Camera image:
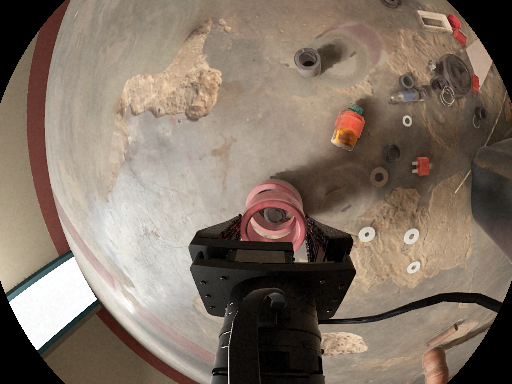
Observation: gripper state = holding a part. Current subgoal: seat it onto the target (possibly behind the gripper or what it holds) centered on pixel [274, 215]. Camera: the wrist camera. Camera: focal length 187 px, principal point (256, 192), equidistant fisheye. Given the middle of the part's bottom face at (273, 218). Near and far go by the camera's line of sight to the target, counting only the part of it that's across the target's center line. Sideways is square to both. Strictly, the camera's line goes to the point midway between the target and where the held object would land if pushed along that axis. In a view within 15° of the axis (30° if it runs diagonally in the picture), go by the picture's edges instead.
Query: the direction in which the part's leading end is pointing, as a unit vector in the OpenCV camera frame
[0.09, -0.32, 0.94]

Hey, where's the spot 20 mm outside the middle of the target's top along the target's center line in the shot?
(270, 223)

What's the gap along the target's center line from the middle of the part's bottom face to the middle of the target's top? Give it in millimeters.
8.5 mm

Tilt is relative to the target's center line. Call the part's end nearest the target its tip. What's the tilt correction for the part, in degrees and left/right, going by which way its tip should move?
13° right

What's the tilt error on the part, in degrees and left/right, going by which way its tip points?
13° left

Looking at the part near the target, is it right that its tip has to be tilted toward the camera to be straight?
Yes

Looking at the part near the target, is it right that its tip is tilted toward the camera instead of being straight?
No
